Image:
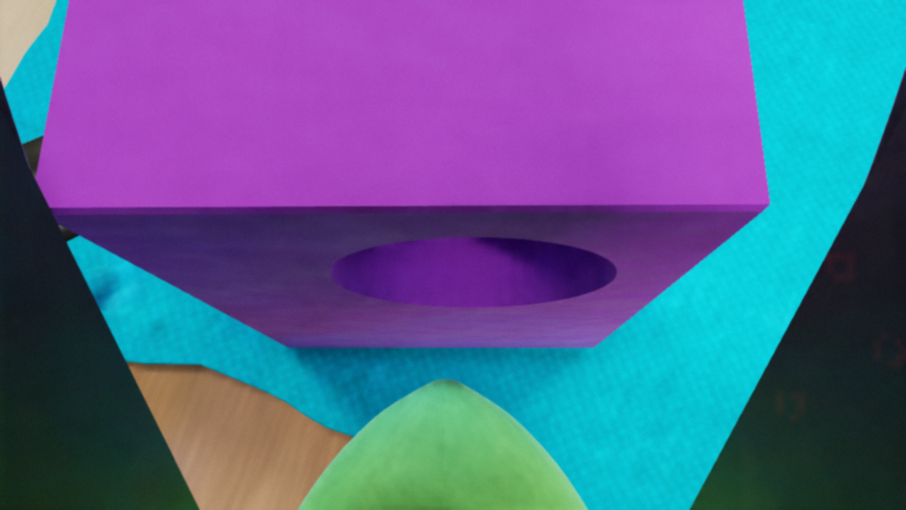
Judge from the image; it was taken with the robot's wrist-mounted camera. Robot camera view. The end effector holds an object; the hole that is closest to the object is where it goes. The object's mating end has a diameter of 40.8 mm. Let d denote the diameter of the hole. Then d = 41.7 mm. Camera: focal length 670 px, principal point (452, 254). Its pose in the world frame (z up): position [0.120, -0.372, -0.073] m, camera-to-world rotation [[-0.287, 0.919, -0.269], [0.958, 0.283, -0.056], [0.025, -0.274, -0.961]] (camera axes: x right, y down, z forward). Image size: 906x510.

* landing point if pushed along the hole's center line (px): (445, 272)
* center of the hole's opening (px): (472, 279)
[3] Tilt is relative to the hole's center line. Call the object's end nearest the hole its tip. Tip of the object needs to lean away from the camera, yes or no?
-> No
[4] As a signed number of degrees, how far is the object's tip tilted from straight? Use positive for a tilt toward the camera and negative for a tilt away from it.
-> -9°
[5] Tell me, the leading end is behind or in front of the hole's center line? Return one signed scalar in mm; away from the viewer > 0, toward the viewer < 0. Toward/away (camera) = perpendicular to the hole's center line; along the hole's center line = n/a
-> -4.1
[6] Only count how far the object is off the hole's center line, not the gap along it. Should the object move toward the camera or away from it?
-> away
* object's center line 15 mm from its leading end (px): (444, 496)
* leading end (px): (445, 379)
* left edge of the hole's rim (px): (331, 279)
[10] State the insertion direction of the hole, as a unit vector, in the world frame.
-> [-0.96, -0.28, 0.00]
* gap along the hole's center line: 15.0 mm
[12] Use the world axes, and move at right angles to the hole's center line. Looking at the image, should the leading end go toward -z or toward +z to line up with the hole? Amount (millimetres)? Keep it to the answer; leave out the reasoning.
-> -z, 4.0 mm
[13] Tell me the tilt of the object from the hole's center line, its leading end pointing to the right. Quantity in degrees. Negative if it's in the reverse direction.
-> 0
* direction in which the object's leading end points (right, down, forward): [0.00, -0.91, 0.42]
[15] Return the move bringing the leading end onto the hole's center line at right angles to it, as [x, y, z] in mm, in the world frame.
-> [-1.1, 3.8, -4.0]
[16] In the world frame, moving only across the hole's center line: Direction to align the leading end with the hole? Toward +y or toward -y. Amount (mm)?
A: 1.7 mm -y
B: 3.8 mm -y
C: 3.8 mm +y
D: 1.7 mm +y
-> C
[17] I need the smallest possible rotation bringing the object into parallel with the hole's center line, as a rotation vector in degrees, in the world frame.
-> [-3, 9, 0]
